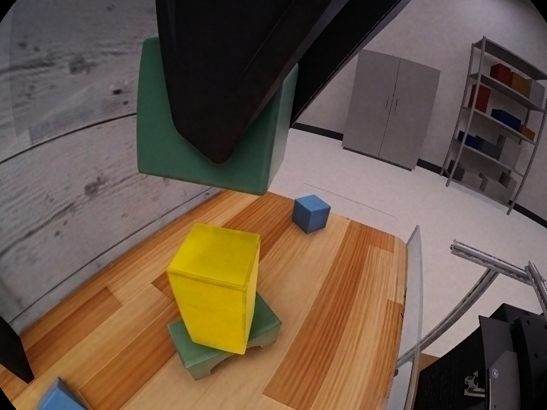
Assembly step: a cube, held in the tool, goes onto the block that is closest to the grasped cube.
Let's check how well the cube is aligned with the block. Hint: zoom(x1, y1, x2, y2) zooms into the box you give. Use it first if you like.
zoom(120, 70, 460, 410)
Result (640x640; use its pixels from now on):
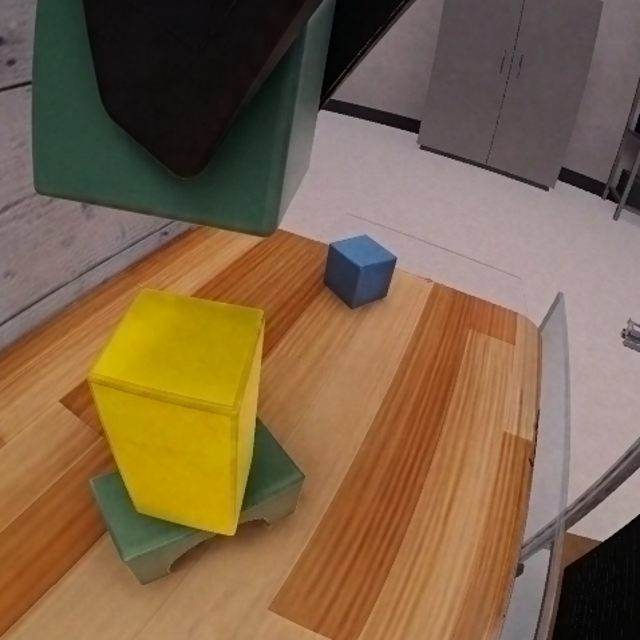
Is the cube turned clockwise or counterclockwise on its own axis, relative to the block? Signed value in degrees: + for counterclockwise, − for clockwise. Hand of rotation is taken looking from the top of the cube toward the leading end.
-3
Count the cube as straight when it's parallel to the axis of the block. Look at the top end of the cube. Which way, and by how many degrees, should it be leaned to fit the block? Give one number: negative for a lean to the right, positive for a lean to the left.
+4°
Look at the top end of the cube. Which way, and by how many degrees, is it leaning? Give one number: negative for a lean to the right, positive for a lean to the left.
-4°
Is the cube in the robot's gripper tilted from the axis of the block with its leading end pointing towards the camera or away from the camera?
towards
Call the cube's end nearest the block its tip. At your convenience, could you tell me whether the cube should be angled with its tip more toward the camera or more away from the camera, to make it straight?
Away
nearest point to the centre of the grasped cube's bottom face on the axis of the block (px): x=174, y=161
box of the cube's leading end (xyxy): [30, 147, 308, 244]
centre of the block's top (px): x=181, y=340
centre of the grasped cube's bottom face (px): x=187, y=180
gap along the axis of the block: 35.7 mm
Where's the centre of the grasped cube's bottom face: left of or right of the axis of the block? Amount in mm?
right, 1.9 mm
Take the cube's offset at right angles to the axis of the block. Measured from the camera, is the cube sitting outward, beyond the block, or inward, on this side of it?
Inward
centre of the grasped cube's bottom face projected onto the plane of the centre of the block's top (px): x=193, y=368
